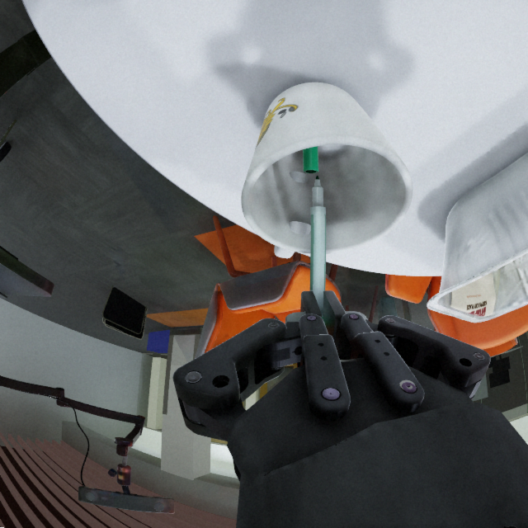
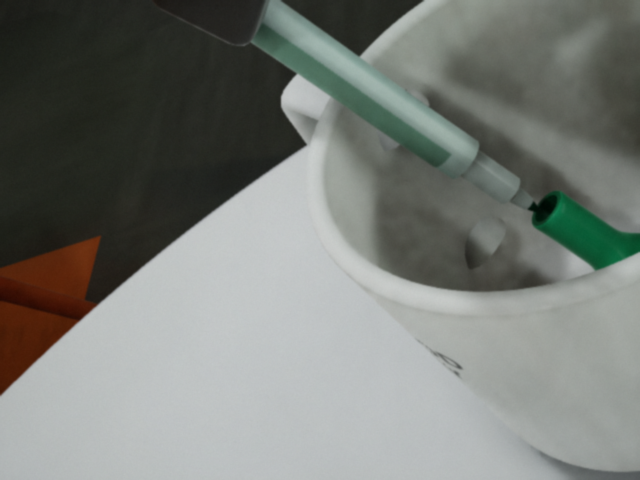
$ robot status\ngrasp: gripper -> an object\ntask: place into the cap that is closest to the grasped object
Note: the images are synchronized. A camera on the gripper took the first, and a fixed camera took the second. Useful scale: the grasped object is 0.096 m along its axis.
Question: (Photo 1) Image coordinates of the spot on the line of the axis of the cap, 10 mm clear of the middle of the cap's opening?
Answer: (311, 186)

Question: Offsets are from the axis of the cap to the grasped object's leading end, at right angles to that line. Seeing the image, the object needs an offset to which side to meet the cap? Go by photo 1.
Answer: The left

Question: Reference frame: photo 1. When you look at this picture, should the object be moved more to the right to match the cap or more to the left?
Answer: left

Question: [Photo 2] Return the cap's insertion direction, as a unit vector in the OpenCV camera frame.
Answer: [0.82, 0.51, 0.27]

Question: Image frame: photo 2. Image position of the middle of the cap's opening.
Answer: (546, 208)

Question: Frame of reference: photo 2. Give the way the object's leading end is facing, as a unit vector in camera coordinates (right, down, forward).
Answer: [0.82, 0.51, 0.27]

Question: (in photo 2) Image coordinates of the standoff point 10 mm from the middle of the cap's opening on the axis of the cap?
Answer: (512, 185)

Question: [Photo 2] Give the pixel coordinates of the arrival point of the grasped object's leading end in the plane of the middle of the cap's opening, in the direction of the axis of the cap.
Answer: (549, 218)

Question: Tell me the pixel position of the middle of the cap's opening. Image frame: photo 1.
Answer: (311, 171)

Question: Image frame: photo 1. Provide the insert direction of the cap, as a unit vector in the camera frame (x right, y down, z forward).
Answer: [0.00, -1.00, -0.07]

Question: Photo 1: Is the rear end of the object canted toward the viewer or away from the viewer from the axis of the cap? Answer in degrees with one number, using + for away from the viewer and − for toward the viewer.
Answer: 0

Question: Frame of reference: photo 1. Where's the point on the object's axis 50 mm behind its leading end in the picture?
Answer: (318, 251)

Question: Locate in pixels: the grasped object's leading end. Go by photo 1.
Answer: (317, 175)

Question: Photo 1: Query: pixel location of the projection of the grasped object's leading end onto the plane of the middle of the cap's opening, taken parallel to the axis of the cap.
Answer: (317, 170)

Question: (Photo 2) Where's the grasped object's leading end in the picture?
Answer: (538, 210)

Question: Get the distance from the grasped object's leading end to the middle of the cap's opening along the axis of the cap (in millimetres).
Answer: 3.3 mm

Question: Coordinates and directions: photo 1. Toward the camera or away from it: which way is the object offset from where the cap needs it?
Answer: Toward

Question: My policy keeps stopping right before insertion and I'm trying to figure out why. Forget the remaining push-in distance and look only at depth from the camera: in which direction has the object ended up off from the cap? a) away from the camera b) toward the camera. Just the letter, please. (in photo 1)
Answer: b
